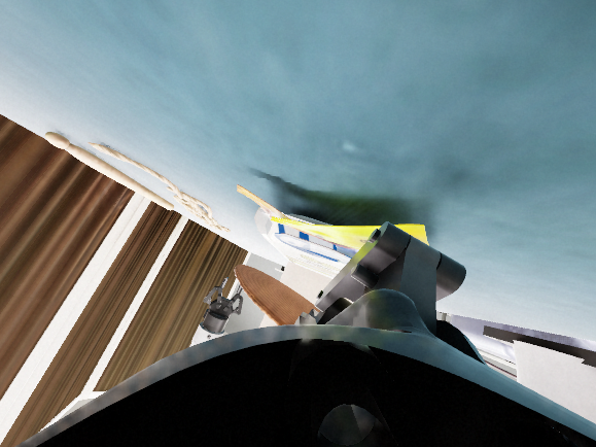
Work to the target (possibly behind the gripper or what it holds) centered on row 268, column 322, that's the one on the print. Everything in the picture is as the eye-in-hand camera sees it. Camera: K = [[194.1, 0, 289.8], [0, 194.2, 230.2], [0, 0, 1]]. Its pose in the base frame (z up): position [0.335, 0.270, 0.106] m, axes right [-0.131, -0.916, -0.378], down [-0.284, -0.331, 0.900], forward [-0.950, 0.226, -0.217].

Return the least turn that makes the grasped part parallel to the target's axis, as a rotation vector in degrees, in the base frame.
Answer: [12, 3, 0]

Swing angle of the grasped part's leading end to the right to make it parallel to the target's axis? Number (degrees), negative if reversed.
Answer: -12

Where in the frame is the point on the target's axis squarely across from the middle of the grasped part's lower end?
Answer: [306, 310]

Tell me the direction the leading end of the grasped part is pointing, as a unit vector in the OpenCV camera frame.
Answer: [0.56, -0.82, 0.12]

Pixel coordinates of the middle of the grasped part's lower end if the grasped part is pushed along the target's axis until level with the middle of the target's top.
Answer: [320, 267]

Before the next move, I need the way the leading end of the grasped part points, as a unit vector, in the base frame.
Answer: [0.05, -0.22, -0.98]

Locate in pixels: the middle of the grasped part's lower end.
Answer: [305, 310]

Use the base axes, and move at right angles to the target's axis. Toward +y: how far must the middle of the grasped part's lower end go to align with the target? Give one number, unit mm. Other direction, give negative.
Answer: -1.4

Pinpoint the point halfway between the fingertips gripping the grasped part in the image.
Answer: [309, 333]

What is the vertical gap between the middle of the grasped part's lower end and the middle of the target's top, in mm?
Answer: 44.2 mm

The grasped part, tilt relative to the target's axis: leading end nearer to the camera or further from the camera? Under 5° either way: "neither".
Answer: neither

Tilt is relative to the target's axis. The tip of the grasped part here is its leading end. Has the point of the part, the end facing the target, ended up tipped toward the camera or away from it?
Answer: Toward the camera

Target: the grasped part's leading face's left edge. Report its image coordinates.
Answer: [243, 263]
